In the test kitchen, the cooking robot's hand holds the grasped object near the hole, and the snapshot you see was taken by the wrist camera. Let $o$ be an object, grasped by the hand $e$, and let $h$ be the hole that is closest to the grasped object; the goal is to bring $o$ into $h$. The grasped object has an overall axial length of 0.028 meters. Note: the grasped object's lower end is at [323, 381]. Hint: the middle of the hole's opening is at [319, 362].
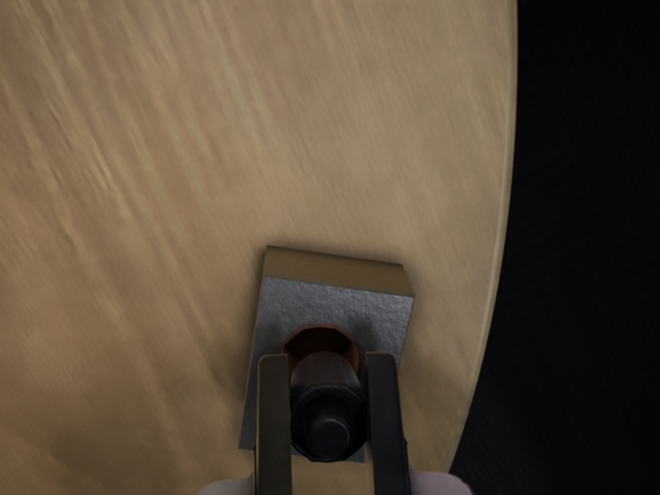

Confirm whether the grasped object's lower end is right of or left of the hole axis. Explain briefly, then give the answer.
Leading end at [323, 381], hole at [319, 362]
Gap along the axis ≈ 8.4 mm
Pushed straight in, it lands at [322, 364]
Its miss has a component of 2.8 px right
Scale that way ≈ 3.89 px/mm
Offset = 2.8 / 3.89 = 0.7 mm
Answer: Right
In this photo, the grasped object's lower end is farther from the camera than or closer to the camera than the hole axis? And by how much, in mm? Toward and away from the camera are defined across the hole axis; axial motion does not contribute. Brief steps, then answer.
Leading end at [323, 381], hole at [319, 362]
Gap along the axis ≈ 8.4 mm
Pushed straight in, it lands at [322, 364]
Its miss has a component of 1.7 px farther from the camera
Scale that way ≈ 3.43 px/mm
Offset = 1.7 / 3.43 = 0.5 mm
Answer: Farther, 0.5 mm
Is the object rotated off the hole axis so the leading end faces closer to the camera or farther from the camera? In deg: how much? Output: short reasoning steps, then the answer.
If it were straight, the object would be seen about 31° from end-on
It's seen about 23° from end-on
Its tail end leans 31 - 23 = 8° closer to the camera, so its leading end points farther from the camera
Answer: Farther, 8 degrees
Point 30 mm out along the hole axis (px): [323, 433]
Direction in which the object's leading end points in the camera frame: [-0.06, -0.19, 0.98]
